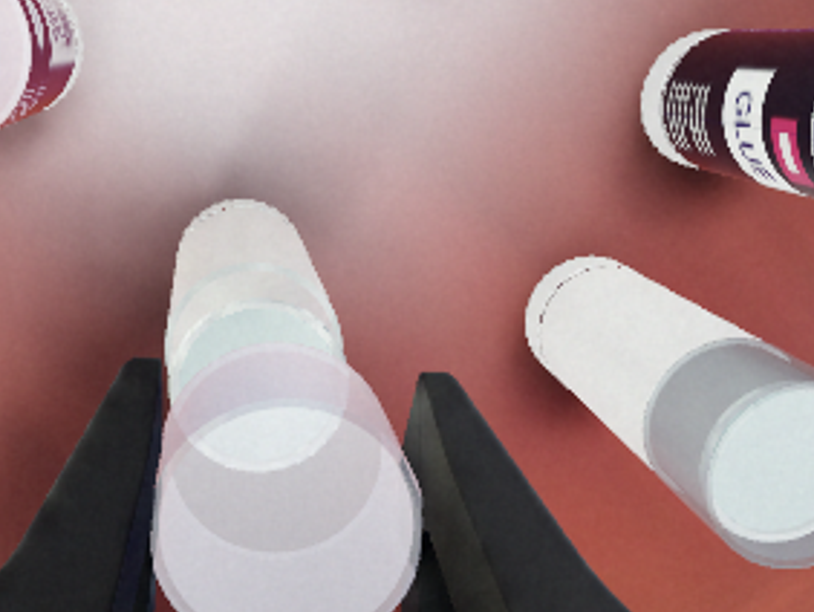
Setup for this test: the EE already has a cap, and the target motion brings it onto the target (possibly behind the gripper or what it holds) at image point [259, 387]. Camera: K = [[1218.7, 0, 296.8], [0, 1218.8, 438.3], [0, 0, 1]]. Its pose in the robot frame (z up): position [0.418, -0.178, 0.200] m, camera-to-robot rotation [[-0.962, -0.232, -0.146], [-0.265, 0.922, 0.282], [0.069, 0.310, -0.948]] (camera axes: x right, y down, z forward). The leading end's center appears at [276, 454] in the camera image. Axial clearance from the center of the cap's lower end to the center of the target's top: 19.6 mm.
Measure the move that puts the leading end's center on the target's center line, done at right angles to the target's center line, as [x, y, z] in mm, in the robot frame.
[1.5, -1.7, 0.0]

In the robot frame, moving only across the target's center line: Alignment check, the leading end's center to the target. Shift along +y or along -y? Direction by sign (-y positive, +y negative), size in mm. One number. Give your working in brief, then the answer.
Move right ≈ -0.7 mm, along [-0.92, -0.40, 0.00]
Move to the far side ≈ -2.1 mm, along [-0.40, 0.92, 0.00]
y: -0.7 × -0.4 + -2.1 × 0.92 = -1.7 mm
Final answer: 1.7

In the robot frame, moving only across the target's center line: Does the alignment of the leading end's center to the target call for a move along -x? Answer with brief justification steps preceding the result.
Move right ≈ -0.7 mm, along [-0.92, -0.40, 0.00]
Move to the far side ≈ -2.1 mm, along [-0.40, 0.92, 0.00]
x: -0.7 × -0.92 + -2.1 × -0.4 = 1.5 mm
Final answer: No

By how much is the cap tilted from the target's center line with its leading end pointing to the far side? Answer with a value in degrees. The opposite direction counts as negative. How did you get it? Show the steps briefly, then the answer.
If it were straight, the cap would be seen about 19° from end-on
It's seen about 17° from end-on
Its tail end leans 19 - 17 = 2° to the near side, so its leading end points to the far side
Final answer: 2

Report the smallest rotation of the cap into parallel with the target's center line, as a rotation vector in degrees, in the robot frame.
[-1, -1, 0]

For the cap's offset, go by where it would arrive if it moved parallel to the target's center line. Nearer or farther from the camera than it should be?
farther

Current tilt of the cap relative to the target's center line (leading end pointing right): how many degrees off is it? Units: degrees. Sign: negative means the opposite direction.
0
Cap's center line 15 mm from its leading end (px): [282, 499]
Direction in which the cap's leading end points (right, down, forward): [-0.06, -0.28, 0.96]
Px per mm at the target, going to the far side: 7.8
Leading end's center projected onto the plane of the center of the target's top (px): [268, 403]
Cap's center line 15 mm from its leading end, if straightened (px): [284, 503]
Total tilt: 2°
